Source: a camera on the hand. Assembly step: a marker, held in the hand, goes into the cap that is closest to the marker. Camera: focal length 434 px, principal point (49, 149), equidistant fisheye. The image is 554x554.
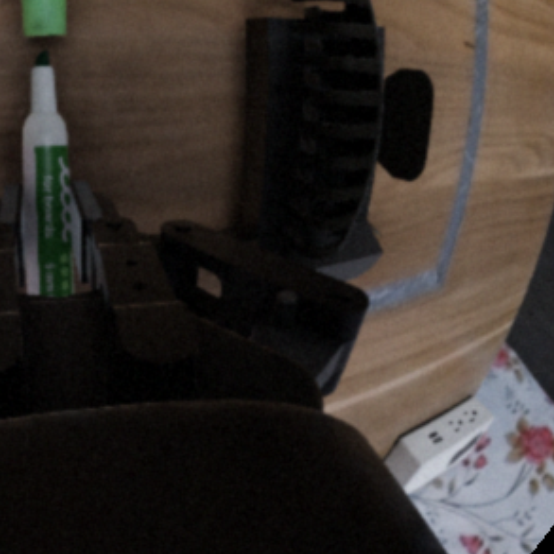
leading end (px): (43, 50)
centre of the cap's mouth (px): (45, 35)
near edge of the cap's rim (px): (45, 35)
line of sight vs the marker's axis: 77°
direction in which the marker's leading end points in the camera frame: [-0.04, -1.00, 0.00]
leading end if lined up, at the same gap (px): (45, 50)
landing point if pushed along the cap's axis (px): (43, 35)
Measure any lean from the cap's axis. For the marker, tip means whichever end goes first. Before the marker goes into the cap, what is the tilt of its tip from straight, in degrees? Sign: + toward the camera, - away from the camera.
-14°
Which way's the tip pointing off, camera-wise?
Away from the camera.
